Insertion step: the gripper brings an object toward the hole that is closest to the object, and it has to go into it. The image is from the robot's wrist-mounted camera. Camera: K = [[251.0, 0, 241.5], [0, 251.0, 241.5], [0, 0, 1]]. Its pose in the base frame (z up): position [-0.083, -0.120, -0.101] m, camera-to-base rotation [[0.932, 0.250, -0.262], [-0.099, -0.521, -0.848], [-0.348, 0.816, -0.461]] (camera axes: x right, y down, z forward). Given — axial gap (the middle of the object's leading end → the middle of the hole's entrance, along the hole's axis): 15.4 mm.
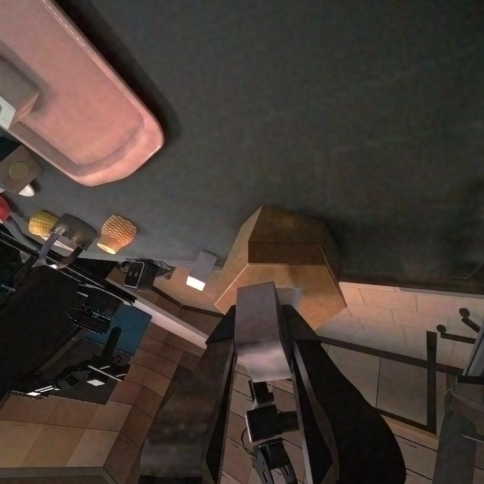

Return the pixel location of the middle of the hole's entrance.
[280, 306]

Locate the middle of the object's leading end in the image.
[262, 304]

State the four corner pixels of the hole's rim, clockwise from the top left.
[265, 287], [301, 288], [293, 322], [262, 321]

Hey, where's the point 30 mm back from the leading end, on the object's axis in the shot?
[264, 350]

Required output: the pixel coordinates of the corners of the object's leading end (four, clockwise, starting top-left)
[237, 286], [273, 279], [285, 320], [253, 325]

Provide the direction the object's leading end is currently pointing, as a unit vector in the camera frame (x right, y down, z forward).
[0.03, -0.58, 0.81]

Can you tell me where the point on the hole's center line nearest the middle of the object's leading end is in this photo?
[283, 325]

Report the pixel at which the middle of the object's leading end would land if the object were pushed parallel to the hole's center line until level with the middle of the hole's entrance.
[261, 284]

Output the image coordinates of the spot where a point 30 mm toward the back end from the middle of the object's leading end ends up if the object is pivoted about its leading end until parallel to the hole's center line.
[265, 352]

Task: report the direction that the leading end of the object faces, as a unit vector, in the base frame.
[-0.33, -0.39, -0.86]

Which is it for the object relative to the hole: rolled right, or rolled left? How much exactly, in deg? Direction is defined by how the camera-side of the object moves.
left, 16.2 degrees

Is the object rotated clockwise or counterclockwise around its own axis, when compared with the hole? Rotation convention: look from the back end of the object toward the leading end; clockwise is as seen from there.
counterclockwise

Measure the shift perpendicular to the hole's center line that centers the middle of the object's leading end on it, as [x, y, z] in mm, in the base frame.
[14.3, -21.9, 2.8]

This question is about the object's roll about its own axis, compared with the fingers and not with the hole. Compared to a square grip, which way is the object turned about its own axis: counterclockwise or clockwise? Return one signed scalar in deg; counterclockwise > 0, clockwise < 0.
15.2

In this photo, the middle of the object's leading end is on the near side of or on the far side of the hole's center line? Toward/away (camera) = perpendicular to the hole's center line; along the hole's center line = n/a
near side

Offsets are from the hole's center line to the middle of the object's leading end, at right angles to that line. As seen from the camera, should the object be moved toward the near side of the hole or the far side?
far

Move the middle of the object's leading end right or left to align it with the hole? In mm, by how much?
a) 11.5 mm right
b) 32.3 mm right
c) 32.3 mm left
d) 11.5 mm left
a

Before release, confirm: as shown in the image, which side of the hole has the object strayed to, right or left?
Left

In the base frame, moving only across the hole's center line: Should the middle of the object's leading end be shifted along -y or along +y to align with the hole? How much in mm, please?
-y, 21.9 mm

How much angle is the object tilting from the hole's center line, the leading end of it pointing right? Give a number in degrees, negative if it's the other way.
0.2

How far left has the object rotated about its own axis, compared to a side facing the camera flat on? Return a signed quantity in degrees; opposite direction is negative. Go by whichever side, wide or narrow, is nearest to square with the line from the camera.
11.4
